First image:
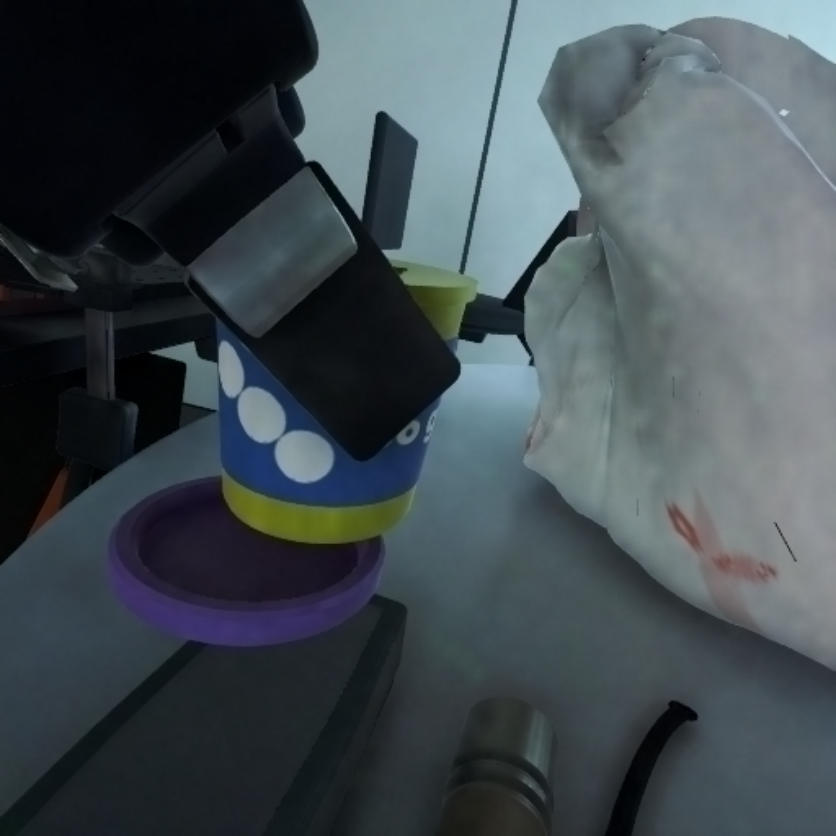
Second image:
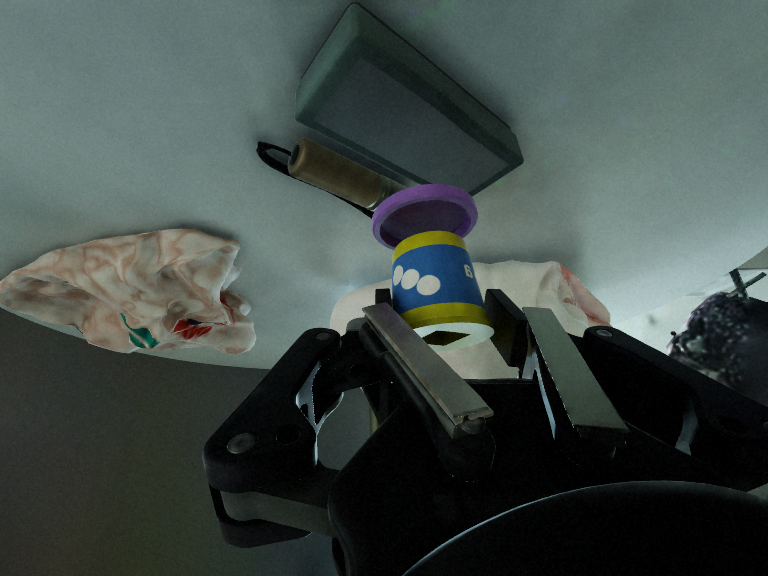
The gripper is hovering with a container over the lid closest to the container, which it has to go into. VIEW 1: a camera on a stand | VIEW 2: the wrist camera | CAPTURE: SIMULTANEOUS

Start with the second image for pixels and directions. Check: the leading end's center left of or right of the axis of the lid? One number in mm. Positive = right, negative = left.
+1

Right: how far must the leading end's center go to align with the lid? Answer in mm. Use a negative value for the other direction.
-1

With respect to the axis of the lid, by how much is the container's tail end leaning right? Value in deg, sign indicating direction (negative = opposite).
+0.5

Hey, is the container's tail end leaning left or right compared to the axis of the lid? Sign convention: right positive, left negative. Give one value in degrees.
+0.5

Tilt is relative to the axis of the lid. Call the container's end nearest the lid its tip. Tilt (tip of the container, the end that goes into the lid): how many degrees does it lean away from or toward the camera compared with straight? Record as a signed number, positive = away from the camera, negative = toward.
2.0°

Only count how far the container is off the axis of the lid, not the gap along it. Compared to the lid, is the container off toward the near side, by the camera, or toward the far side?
Toward the far side, 13 mm.

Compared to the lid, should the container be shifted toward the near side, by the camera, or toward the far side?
Toward the near side, 13 mm.

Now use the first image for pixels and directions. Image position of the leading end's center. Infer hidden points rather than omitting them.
[319, 495]

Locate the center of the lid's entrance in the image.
[254, 530]

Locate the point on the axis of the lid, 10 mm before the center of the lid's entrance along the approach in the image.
[259, 484]

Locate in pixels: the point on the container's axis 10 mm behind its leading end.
[323, 450]

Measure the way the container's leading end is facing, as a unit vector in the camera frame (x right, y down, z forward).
[-0.13, 0.93, 0.33]

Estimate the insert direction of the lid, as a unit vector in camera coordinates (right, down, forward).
[-0.17, 0.93, 0.32]

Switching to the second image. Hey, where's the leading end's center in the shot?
[428, 250]

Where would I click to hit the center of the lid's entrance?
[424, 228]

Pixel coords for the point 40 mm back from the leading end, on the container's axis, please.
[438, 324]

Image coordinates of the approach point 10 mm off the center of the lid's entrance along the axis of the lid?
[426, 246]

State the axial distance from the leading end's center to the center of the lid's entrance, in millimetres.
6 mm

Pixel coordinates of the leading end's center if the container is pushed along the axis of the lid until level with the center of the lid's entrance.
[427, 241]

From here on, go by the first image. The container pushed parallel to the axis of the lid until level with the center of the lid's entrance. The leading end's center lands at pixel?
[316, 519]
